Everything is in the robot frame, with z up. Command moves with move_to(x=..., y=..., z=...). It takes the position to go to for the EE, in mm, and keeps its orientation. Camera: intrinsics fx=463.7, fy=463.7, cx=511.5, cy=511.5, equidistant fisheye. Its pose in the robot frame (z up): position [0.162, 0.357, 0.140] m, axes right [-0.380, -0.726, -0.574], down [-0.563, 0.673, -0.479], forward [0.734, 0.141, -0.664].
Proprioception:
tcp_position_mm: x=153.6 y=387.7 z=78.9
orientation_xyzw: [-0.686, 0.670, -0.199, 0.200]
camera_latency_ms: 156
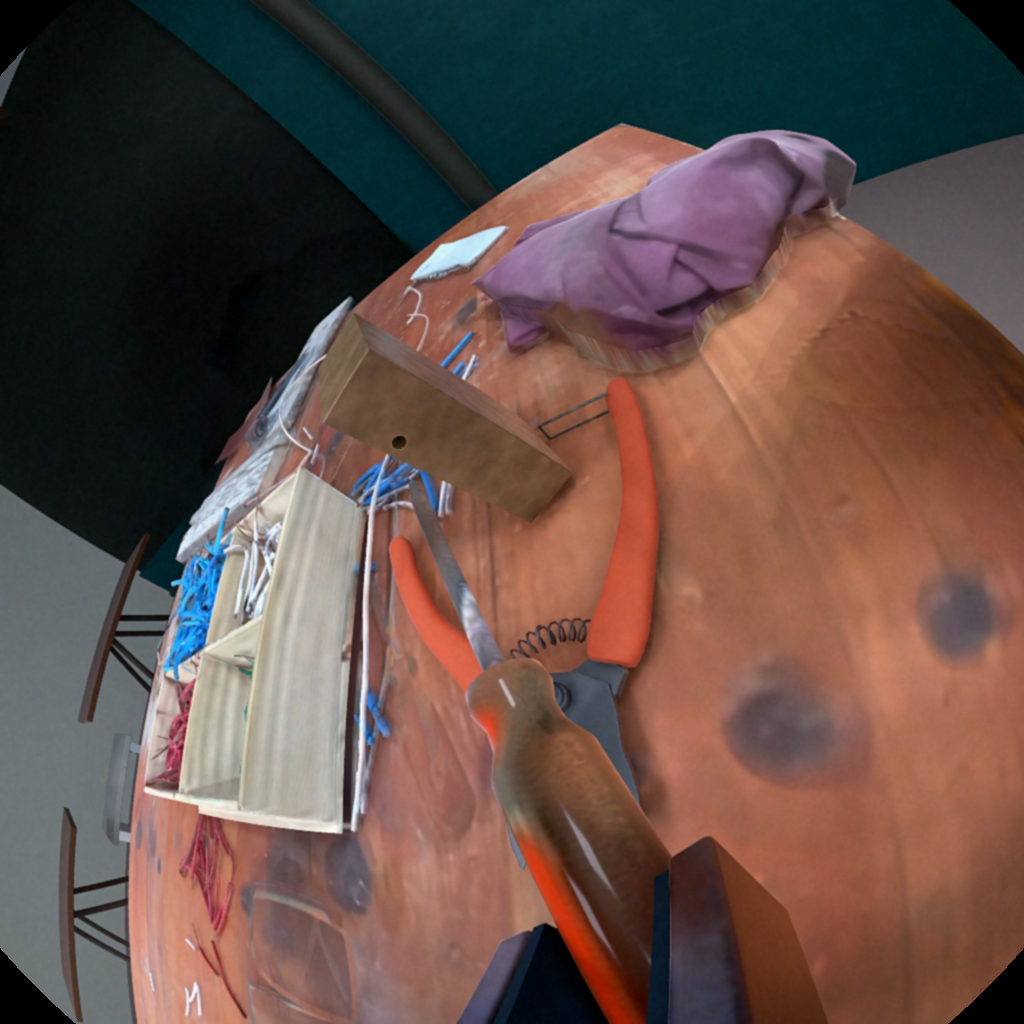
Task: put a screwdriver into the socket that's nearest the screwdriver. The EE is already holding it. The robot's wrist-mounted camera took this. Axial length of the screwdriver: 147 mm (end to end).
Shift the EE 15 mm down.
move_to(x=153.6, y=387.7, z=63.9)
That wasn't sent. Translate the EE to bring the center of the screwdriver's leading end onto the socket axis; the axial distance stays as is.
move_to(x=153.6, y=389.1, z=73.9)
